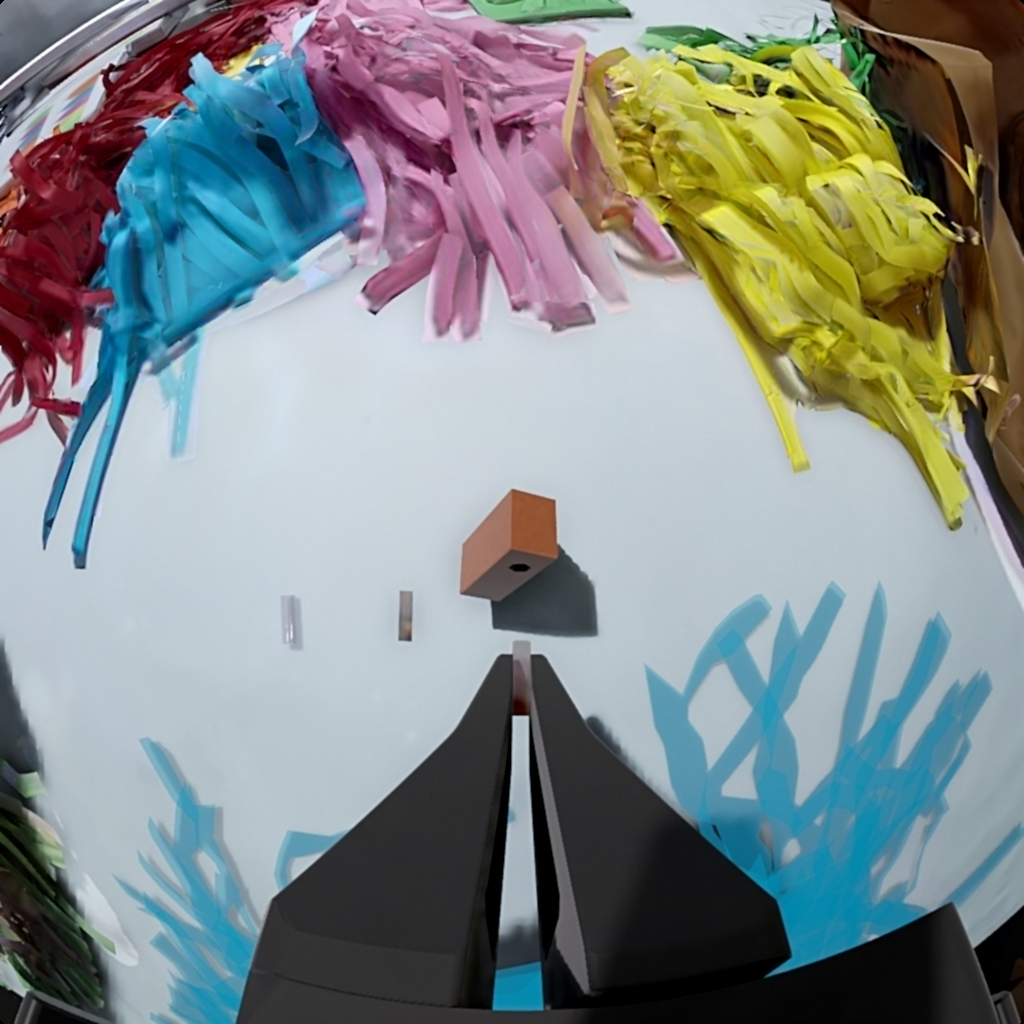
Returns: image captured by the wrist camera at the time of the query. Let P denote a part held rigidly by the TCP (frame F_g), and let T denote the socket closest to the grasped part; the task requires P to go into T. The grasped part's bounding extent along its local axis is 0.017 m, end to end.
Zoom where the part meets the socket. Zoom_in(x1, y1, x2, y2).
zoom_in(380, 520, 620, 760)
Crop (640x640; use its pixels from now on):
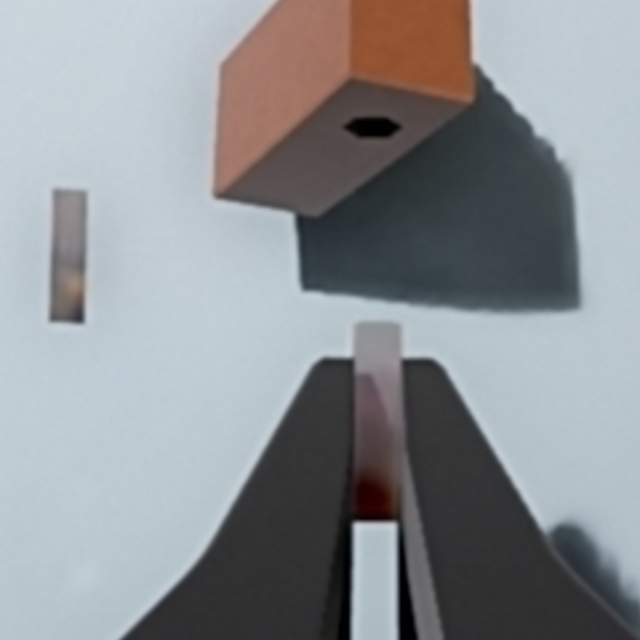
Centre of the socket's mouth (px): (372, 127)
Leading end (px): (377, 324)
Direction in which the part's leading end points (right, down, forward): [0.01, -0.92, 0.40]
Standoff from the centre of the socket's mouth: 19.3 mm
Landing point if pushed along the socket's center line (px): (378, 117)
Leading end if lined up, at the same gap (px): (371, 331)

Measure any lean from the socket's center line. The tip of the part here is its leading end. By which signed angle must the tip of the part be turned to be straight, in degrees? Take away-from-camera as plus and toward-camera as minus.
+6.1°

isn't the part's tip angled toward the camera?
yes

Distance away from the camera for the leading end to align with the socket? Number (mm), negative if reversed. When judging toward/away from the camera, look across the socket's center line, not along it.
2.3

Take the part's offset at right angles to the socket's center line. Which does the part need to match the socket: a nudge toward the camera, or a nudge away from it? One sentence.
It needs a nudge away from the camera.
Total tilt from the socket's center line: 6.1 degrees
